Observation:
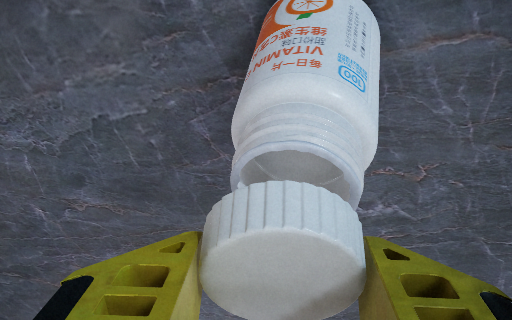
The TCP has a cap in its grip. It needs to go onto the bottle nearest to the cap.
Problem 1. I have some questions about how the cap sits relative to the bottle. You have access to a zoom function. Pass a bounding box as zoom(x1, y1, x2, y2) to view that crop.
zoom(150, 60, 410, 320)
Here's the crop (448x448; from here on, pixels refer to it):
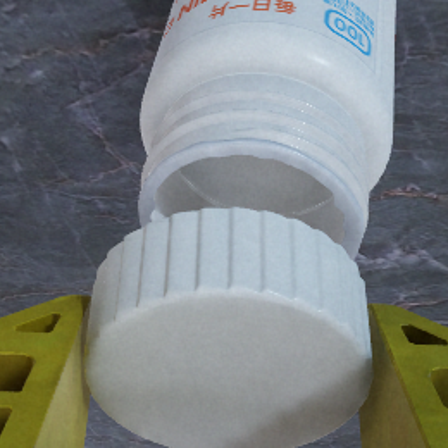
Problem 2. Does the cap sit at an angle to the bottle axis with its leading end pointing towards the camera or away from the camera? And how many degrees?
2° away
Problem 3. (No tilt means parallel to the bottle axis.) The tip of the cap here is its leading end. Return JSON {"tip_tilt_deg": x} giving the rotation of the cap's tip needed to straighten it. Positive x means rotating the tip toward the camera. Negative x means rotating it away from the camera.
{"tip_tilt_deg": 2}
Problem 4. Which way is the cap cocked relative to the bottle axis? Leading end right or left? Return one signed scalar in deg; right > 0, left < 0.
-7
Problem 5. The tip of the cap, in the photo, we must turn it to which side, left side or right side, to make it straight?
right
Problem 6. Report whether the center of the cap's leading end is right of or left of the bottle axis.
Left
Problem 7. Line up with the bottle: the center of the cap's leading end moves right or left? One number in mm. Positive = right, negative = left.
+1.0
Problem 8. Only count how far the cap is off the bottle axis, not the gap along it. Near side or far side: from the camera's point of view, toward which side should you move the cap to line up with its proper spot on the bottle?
Near side
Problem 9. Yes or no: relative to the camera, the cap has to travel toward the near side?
Yes
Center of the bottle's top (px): (247, 227)
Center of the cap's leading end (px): (228, 302)
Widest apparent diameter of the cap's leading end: 271 px
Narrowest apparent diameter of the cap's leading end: 172 px
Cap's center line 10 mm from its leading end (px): (227, 355)
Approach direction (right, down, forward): [0.17, -0.69, 0.70]
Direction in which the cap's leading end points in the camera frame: [0.05, -0.69, 0.73]
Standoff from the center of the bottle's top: 10.8 mm
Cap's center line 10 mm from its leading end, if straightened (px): (218, 355)
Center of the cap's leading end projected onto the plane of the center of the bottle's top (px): (237, 249)
